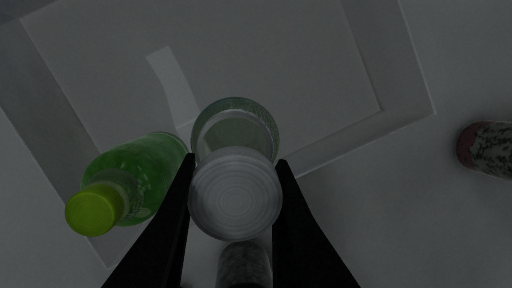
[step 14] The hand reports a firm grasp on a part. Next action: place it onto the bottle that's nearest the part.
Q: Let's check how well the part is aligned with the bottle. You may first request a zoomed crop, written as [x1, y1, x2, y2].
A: [110, 80, 310, 280]
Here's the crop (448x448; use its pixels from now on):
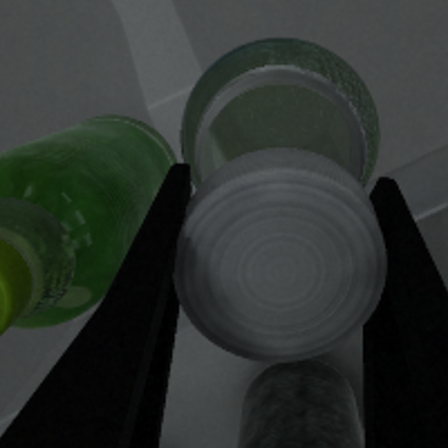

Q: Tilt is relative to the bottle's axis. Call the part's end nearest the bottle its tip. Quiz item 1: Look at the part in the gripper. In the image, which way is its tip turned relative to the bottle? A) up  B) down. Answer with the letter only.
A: A

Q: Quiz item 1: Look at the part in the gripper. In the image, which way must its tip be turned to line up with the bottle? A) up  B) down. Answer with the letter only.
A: B

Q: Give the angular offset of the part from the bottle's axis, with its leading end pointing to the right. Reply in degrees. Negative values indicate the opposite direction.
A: -0.9

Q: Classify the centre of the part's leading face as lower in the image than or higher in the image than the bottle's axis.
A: lower

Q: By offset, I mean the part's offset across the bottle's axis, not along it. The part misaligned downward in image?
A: Yes
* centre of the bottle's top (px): (281, 165)
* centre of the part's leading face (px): (281, 241)
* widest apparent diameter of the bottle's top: 162 px
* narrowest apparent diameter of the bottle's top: 157 px
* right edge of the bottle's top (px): (361, 163)
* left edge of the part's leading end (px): (180, 245)
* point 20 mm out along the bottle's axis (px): (280, 187)

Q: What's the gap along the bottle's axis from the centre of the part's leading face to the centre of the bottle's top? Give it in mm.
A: Unclear from nearly end-on: roughly 6 to 19 mm. A look from the side would settle it.
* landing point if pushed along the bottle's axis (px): (281, 229)
